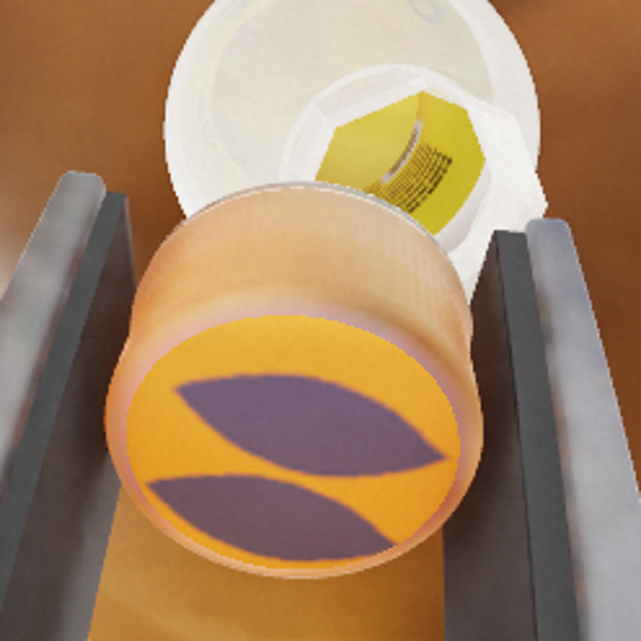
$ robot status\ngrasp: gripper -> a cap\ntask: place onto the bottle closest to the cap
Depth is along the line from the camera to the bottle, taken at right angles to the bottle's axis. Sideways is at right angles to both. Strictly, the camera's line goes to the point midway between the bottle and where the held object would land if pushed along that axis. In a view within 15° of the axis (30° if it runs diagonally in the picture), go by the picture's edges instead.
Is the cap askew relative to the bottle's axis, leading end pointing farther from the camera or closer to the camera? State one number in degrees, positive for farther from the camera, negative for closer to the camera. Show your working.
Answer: Leading end at [301, 335]
10 mm back along its center line: [297, 390]
If it were straight, that would be at [308, 377]
The difference has a component of 8.7 px farther from the camera
At about 9.87 px/mm, that's 8.7 / 9.87 = 0.9 mm
Its tail end leans asin(0.9 / 10) = 5° that way, so its leading end points closer to the camera
=> -5

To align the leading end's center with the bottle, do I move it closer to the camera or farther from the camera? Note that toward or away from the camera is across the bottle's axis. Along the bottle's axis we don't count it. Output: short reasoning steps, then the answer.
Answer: Leading end at [301, 335], bottle at [421, 211]
Gap along the axis ≈ 5.7 mm
Pushed straight on, it lands at [298, 314]
Its miss has a component of 49.7 px farther from the camera
Scale that way ≈ 8.8 px/mm
Offset = 49.7 / 8.8 = 5.6 mm
=> Closer

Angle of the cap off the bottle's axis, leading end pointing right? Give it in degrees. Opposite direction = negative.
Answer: 8
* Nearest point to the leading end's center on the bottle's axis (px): [432, 225]
